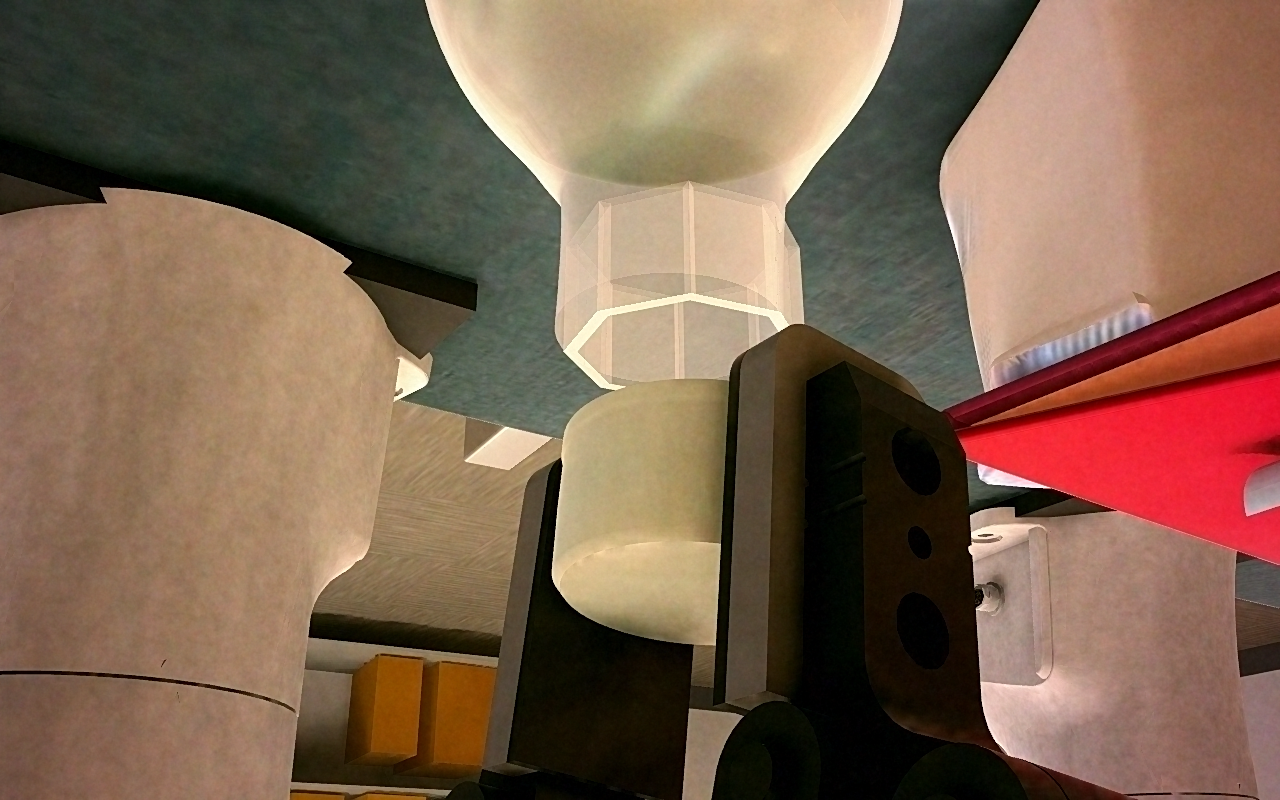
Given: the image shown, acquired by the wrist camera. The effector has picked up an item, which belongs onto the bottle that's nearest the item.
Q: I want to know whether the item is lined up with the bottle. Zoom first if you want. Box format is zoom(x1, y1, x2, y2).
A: zoom(490, 250, 930, 690)
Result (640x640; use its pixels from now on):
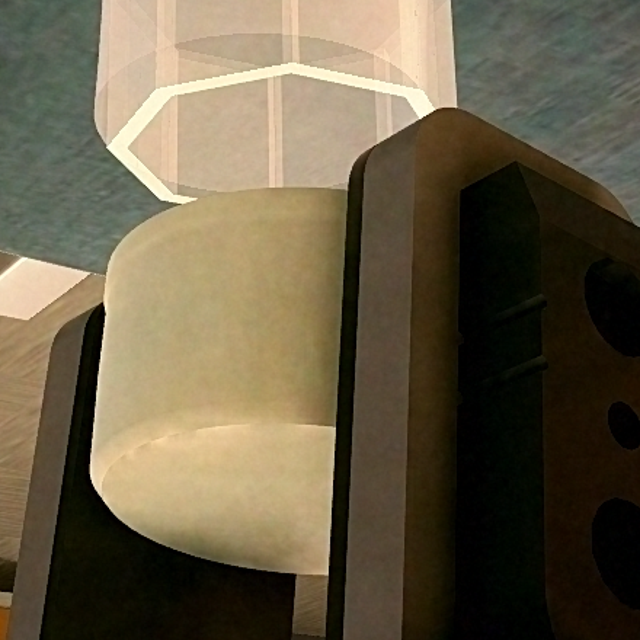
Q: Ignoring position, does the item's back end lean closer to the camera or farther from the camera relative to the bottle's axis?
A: closer
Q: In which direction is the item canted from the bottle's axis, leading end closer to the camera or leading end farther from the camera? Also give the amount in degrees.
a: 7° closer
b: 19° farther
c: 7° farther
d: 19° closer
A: c
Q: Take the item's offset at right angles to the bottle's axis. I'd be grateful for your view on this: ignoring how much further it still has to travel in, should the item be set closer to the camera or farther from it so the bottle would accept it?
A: closer
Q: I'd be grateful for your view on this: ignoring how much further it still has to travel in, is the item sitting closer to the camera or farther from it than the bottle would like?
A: farther
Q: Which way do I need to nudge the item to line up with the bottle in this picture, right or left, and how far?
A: Left, 2.0 mm
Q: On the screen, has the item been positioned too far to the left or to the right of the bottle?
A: It has been positioned too far to the right.
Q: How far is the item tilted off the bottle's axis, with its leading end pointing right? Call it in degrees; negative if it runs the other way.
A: 4
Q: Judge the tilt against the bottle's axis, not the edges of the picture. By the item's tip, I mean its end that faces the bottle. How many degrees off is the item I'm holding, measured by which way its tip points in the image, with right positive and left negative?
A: 4°
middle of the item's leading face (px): (313,296)
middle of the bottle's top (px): (283,148)
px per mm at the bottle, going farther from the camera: 5.9
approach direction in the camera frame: [0.00, -0.91, 0.41]
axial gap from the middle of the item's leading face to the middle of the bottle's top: 9.2 mm
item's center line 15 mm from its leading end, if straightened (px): (318,488)
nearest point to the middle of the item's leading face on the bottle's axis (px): (285,262)
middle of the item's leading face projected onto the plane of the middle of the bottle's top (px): (310,186)
